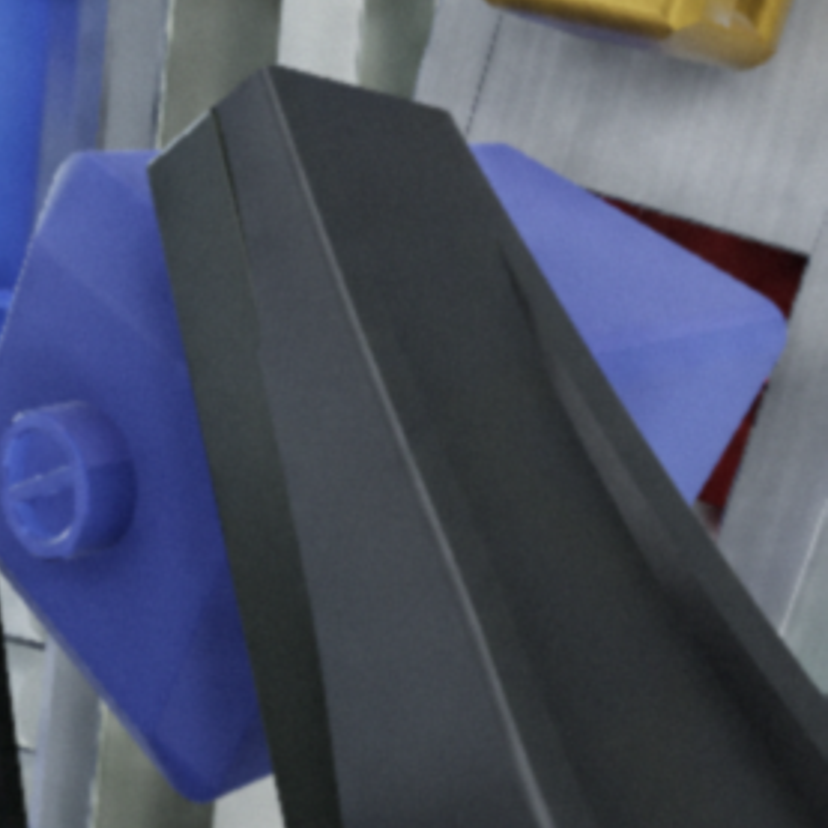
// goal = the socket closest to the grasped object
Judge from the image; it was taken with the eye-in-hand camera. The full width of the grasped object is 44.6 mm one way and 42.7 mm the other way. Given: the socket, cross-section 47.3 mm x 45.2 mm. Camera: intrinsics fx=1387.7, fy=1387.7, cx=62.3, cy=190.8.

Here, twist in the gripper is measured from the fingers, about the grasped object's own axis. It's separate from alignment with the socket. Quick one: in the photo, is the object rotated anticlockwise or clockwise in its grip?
It's rotated anticlockwise in its grip.
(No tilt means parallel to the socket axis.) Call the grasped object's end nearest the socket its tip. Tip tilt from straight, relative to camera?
7.4° toward the camera.
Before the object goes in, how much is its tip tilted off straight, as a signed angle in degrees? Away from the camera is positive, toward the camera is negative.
-7.4°
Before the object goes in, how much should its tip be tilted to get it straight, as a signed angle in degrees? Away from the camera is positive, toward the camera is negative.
+7.4°
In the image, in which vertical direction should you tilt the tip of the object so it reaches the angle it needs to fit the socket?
Down
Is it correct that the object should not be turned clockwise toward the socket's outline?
Yes
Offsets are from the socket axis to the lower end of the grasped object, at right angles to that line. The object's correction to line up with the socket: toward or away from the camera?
Away
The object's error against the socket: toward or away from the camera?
Toward
